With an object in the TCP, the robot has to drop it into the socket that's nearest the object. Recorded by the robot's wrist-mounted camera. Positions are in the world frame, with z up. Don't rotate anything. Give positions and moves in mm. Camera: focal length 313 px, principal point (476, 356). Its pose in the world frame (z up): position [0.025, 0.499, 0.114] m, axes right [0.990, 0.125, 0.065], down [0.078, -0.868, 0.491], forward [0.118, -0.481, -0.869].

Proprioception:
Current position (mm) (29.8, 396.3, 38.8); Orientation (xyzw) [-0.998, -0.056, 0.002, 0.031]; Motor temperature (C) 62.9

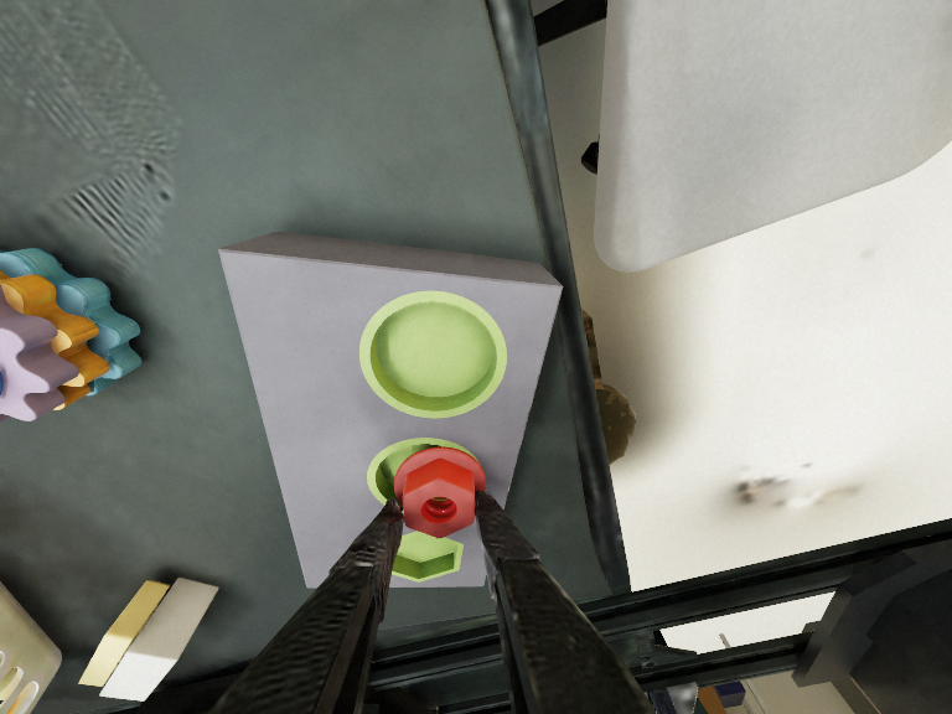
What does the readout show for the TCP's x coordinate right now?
29.8

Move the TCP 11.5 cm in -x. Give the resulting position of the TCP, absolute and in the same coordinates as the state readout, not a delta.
(-85.2, 396.3, 38.8)

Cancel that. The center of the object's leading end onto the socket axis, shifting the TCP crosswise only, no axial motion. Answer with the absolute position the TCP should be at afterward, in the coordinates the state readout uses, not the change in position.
(24.2, 394.5, 38.8)
